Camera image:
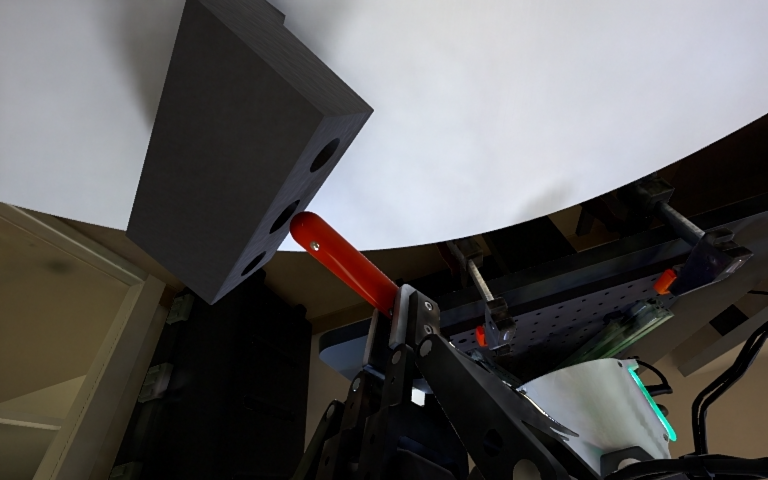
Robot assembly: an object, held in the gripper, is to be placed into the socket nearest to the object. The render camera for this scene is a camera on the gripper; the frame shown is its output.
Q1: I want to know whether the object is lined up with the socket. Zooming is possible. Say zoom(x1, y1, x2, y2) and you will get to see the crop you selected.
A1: zoom(240, 160, 380, 300)
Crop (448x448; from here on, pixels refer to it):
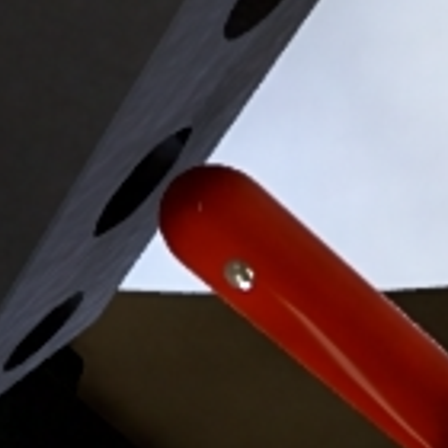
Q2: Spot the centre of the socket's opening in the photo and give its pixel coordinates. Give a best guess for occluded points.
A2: (143, 182)
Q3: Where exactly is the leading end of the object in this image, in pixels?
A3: (171, 181)
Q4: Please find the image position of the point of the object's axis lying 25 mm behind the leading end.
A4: (294, 288)
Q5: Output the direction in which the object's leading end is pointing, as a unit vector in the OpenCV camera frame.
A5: [-0.75, -0.66, -0.09]
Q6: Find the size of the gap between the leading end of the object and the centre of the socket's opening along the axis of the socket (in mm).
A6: 2.8
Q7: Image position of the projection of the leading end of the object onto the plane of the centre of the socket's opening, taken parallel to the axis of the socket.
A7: (157, 169)
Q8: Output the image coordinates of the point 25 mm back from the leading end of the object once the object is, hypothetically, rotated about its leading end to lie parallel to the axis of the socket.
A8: (294, 288)
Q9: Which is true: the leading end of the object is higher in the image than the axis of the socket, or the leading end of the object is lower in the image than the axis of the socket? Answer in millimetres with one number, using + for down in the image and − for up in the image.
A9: -2.9
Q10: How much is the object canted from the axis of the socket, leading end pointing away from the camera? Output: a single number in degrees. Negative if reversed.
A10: 0
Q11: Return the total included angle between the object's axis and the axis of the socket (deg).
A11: 0
